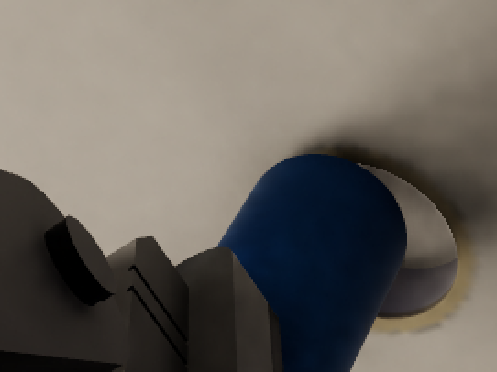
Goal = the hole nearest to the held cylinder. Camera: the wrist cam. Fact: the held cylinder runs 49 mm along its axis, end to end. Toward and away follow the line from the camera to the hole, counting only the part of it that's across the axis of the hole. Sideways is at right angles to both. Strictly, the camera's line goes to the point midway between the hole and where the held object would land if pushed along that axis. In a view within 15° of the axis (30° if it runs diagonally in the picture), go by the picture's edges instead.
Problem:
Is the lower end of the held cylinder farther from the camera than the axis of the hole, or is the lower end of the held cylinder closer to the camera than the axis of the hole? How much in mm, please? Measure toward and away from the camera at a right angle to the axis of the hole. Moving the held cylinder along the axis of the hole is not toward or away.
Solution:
Closer, 2.0 mm

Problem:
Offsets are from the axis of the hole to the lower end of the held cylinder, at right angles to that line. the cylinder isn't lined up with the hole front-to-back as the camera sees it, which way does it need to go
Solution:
back, away from the camera
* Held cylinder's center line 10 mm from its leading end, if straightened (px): [290, 288]
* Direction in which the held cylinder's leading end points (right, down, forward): [0.35, -0.42, 0.84]
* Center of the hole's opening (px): [365, 242]
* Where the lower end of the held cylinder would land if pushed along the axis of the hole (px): [338, 208]
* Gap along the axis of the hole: 2.8 mm
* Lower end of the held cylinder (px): [328, 224]

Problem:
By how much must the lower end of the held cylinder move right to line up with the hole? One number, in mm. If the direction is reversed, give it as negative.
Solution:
3.9
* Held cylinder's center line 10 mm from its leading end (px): [297, 280]

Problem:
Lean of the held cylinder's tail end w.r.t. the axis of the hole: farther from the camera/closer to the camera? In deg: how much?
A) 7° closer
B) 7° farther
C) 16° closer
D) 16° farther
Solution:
A
